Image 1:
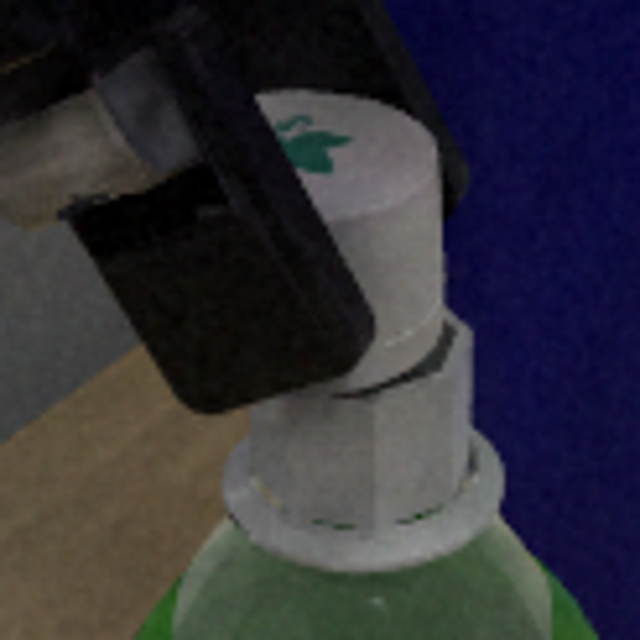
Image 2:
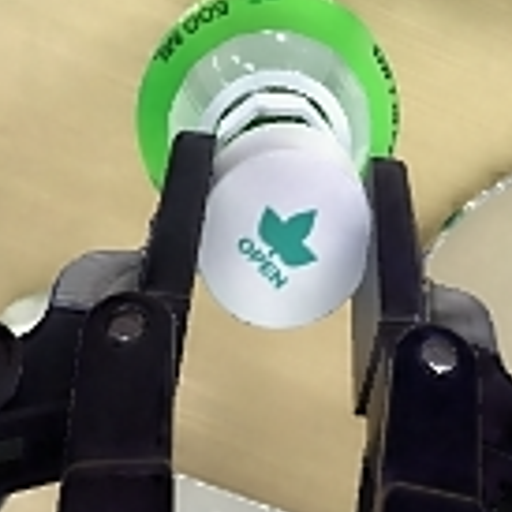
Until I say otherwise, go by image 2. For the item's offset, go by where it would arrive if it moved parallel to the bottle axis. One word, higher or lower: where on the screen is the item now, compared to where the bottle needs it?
lower
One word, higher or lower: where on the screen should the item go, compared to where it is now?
higher
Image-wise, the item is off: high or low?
Low
